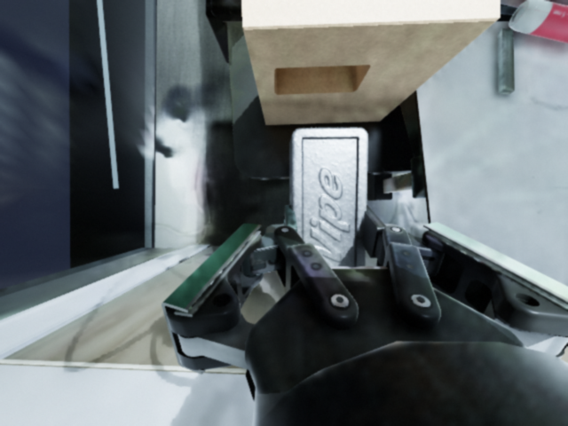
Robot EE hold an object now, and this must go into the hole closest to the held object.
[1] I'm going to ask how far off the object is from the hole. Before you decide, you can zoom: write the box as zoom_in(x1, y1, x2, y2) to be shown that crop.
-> zoom_in(180, 20, 490, 330)
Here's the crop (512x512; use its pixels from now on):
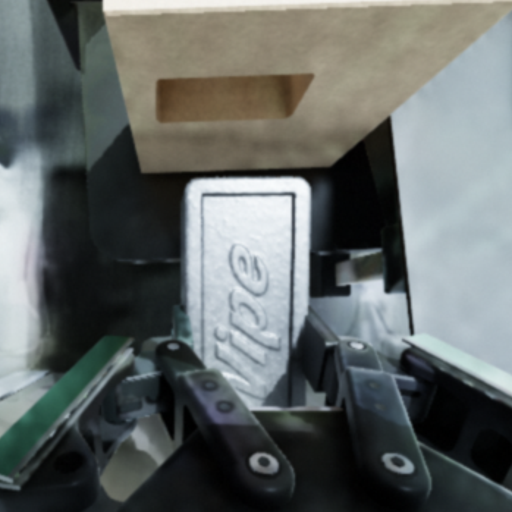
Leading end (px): [241, 183]
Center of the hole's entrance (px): [228, 100]
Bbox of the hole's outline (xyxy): [152, 73, 318, 123]
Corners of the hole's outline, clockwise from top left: [152, 79], [318, 73], [289, 118], [156, 123]
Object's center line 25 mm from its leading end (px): [240, 242]
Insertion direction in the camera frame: [-0.03, -1.00, -0.04]
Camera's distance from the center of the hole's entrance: 15.6 cm
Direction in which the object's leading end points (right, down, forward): [-0.01, -1.00, -0.07]
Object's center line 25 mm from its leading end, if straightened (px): [242, 242]
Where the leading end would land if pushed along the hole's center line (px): [239, 134]
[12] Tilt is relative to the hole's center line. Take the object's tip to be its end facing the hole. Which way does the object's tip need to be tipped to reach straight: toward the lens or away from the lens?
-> Away from the lens, by 2°.
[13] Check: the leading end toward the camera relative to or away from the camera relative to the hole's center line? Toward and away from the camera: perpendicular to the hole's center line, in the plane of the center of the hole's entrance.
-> Away
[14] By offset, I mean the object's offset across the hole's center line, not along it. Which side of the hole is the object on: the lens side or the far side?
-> the far side
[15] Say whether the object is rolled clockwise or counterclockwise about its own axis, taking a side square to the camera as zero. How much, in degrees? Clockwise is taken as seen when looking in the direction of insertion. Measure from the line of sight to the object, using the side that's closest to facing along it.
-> 10° clockwise
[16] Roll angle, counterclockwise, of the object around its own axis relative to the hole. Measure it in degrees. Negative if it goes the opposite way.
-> 0
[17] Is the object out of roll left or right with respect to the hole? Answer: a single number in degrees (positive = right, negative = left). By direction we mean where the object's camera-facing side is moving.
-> 0
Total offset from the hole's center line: 28.7 mm
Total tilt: 2°
